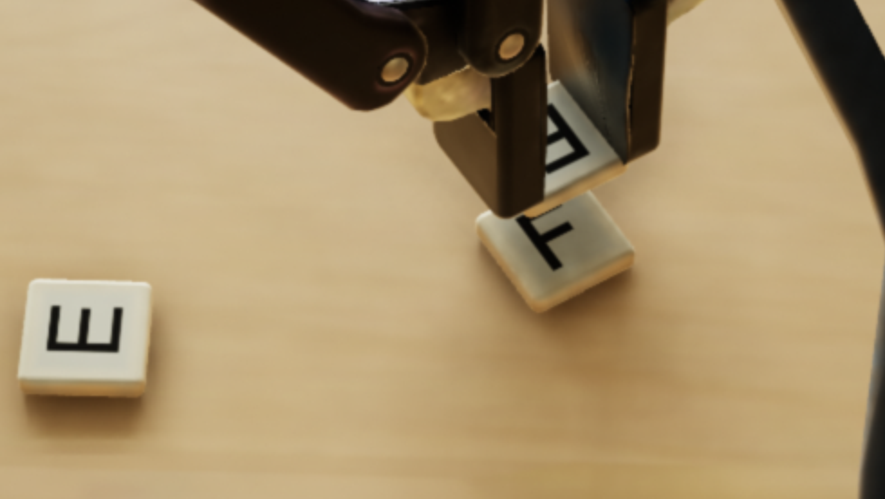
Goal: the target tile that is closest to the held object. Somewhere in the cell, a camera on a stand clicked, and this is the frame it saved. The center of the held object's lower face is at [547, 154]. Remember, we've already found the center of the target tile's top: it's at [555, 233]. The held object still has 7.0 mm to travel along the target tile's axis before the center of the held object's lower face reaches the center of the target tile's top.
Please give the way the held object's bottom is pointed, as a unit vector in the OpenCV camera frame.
[-0.04, 0.54, 0.84]

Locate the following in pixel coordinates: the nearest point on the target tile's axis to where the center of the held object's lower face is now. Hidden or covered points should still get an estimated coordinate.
[558, 208]

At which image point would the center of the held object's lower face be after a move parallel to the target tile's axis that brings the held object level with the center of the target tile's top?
[545, 180]

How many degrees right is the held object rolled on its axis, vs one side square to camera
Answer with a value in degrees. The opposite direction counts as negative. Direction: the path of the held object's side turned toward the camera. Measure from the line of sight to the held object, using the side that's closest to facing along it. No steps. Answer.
35.6

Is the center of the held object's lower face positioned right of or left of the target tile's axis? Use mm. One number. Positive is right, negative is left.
-2

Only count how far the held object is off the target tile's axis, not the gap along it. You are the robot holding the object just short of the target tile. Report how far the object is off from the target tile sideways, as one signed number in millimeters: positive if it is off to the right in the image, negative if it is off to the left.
-2 mm

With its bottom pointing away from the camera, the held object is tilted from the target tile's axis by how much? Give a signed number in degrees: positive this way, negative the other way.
-0.3

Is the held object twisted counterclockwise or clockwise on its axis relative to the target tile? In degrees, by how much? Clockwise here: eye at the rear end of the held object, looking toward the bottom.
Clockwise, 0.5°

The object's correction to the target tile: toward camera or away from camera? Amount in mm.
Toward camera, 10 mm.

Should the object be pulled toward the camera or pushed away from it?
pulled
